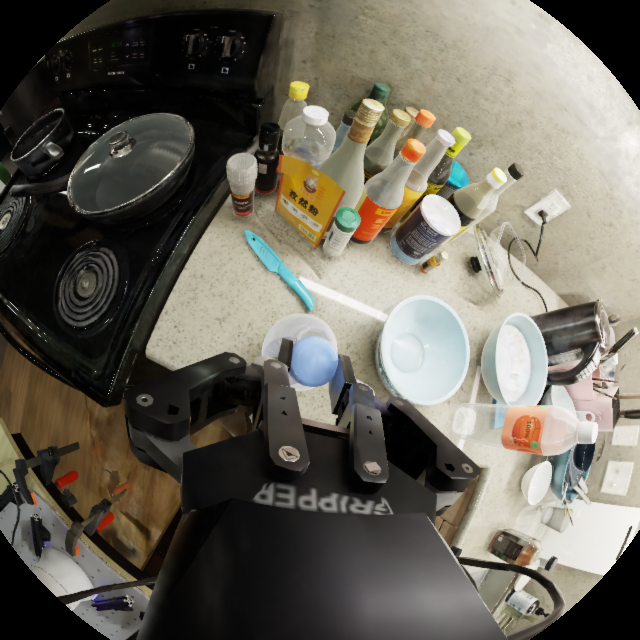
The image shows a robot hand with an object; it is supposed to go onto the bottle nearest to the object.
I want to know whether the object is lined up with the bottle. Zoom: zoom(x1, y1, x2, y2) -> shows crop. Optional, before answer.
zoom(240, 310, 360, 430)
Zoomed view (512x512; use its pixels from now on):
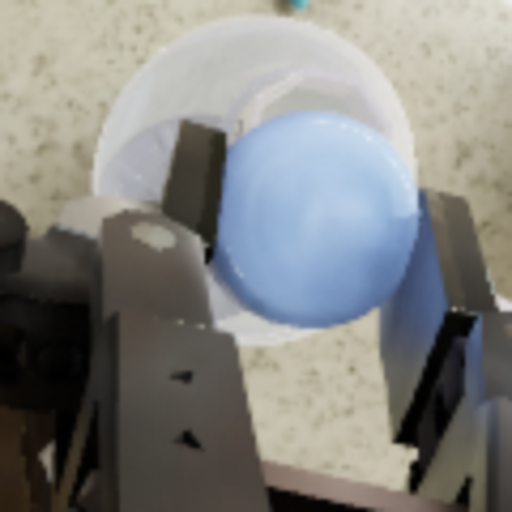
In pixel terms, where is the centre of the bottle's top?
[320, 140]
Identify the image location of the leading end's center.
[301, 222]
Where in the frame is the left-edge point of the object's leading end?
[196, 220]
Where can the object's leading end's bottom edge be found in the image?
[300, 326]
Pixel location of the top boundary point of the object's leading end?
[301, 118]
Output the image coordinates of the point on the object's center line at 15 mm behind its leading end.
[316, 218]
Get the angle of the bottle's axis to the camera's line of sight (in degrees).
13°
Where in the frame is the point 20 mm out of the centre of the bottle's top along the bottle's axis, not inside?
[344, 123]
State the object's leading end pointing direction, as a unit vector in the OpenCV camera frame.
[-0.18, 0.19, 0.97]
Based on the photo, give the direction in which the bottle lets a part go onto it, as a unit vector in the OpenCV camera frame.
[-0.21, 0.21, 0.95]
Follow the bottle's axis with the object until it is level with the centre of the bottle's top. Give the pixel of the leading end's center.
[278, 229]
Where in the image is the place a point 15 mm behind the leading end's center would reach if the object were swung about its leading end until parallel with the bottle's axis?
[319, 216]
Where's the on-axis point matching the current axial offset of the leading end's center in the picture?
[347, 122]
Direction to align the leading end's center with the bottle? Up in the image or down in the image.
up
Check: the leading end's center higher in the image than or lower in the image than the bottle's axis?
lower
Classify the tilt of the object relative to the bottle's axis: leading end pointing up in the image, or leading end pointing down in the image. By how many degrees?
up, 1°
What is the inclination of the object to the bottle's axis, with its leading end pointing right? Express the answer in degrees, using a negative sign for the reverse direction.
2
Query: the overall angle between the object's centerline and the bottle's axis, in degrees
2°
